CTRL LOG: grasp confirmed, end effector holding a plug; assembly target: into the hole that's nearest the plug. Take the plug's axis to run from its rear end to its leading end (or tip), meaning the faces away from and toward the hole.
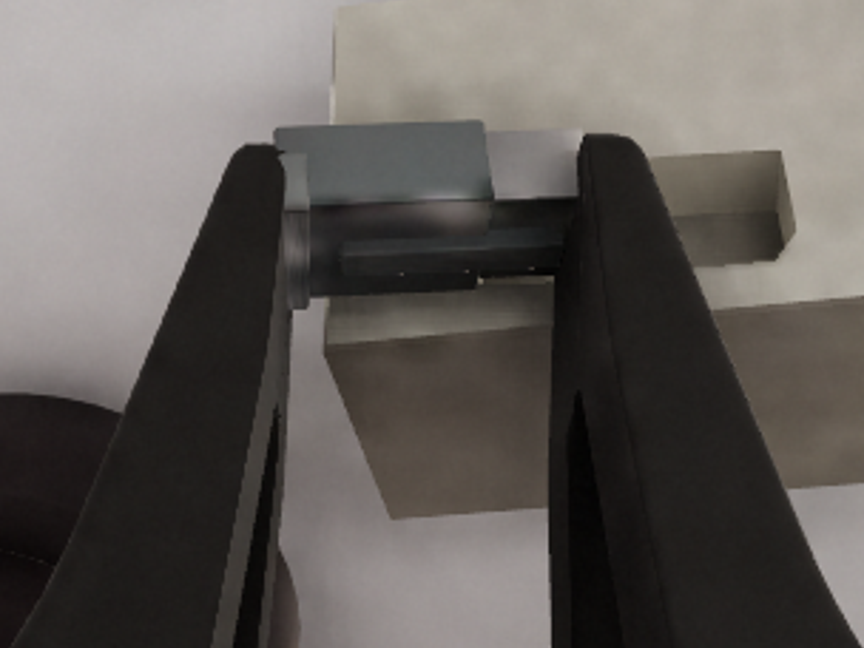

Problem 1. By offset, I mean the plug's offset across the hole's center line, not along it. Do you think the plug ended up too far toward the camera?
Yes
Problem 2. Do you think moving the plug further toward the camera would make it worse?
Yes
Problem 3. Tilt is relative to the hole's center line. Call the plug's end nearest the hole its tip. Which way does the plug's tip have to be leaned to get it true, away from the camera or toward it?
Toward
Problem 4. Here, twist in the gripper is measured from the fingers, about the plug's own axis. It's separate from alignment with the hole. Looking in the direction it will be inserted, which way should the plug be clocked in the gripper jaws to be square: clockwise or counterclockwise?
Clockwise
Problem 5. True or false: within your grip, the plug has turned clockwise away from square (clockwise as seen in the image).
False
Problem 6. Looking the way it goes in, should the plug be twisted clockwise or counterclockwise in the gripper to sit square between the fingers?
It should be twisted clockwise in the gripper.
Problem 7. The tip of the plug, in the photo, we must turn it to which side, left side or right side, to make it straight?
right
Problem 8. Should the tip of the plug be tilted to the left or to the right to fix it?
The tip should be tilted to the right.
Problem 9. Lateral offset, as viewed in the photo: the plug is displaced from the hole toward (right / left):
Left
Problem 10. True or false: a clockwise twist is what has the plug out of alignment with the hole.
False
